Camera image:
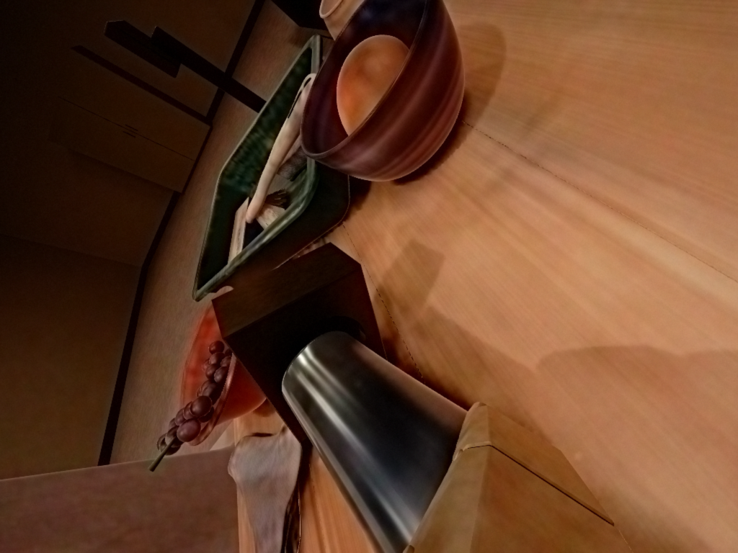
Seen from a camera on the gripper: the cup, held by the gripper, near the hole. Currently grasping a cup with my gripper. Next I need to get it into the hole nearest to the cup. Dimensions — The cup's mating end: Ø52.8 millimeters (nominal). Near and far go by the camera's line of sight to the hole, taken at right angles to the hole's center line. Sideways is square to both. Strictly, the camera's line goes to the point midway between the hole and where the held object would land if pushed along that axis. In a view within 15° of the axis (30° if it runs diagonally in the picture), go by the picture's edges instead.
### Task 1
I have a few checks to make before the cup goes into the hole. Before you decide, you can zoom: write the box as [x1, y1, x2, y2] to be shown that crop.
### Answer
[180, 280, 440, 540]
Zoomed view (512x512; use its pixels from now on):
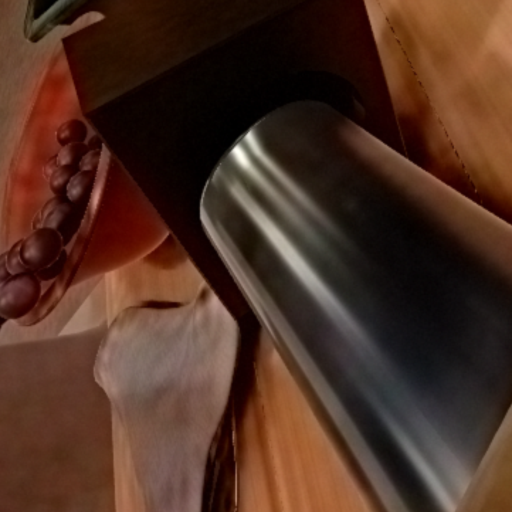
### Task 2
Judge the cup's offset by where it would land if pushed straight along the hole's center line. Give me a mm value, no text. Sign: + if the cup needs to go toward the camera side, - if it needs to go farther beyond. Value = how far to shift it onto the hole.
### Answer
-6.4
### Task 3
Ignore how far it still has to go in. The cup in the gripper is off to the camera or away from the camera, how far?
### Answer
To the camera, 6.4 mm.
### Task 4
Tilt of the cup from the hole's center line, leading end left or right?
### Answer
Left
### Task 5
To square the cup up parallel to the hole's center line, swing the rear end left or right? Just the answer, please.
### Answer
Left
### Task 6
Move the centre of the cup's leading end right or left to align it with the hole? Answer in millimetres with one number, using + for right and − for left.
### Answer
8.1
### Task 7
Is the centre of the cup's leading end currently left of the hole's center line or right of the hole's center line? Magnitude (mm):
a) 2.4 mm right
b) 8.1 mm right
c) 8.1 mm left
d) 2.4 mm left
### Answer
c
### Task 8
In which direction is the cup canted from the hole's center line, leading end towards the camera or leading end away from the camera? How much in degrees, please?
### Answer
Towards, 13°
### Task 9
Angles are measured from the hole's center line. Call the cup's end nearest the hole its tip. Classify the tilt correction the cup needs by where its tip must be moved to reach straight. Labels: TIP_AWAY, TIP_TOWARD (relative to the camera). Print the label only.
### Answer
TIP_AWAY
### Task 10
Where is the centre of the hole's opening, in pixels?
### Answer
[291, 146]
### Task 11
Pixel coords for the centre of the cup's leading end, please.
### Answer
[269, 165]
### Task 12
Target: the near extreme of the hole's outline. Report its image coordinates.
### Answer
[255, 91]
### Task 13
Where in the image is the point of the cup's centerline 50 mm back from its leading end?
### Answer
[392, 295]
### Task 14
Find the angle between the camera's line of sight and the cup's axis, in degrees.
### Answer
60°
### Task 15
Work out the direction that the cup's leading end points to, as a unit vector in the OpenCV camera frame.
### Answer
[-0.69, -0.47, 0.55]
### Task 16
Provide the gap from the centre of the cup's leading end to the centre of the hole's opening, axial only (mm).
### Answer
7.1 mm
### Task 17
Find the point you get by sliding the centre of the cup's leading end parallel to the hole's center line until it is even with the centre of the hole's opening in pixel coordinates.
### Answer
[260, 150]
